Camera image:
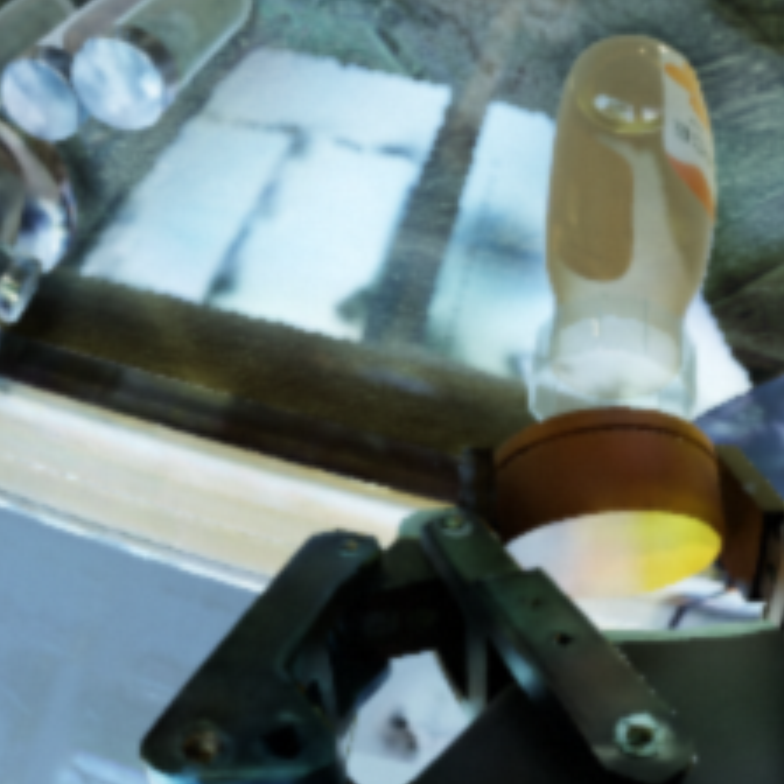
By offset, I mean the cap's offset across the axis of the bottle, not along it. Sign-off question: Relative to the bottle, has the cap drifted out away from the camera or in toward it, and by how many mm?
In toward the camera, 15.6 mm
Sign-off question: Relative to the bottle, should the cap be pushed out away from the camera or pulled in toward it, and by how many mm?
Out away from the camera, 15.6 mm
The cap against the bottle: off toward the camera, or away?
toward the camera
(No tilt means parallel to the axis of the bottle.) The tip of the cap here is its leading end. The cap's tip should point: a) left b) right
b
